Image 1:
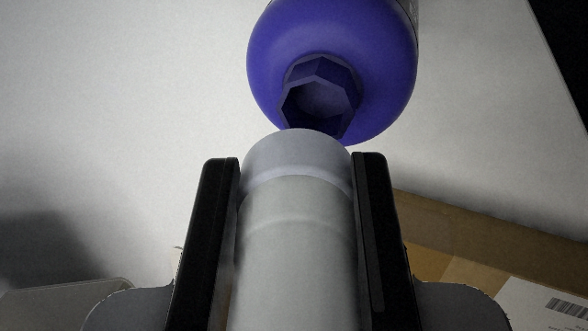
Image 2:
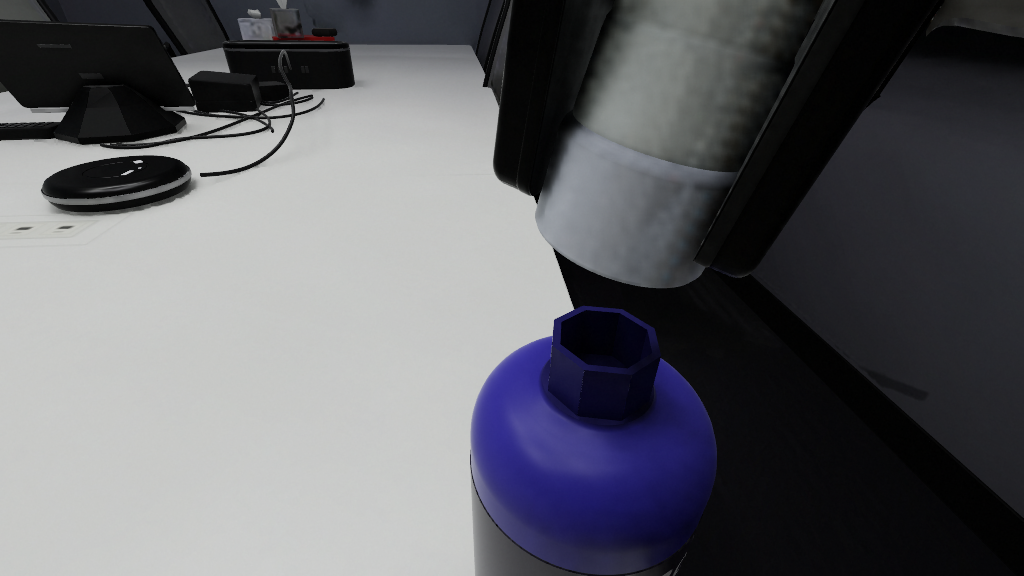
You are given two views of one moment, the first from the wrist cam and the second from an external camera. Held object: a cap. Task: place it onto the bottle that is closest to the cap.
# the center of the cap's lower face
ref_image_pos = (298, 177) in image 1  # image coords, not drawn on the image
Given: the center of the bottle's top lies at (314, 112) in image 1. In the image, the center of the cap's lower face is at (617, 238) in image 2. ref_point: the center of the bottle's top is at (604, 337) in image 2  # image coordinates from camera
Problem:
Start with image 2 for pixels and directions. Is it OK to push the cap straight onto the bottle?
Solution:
Not yet. Tilt the cap's rear end 11 degrees left, pivoting on its leading end. Move the cap 3.9 mm away from the camera. Then slide it straight on.
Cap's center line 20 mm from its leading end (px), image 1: (296, 241)
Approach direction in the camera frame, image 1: [0.21, -0.59, 0.78]
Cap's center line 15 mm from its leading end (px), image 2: (658, 136)
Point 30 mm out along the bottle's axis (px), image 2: (633, 171)
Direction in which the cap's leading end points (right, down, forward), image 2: [-0.21, 0.80, 0.56]
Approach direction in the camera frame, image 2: [-0.02, 0.84, 0.54]
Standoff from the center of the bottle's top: 21.3 mm
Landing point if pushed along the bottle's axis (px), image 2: (598, 350)
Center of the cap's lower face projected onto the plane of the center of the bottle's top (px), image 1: (315, 126)
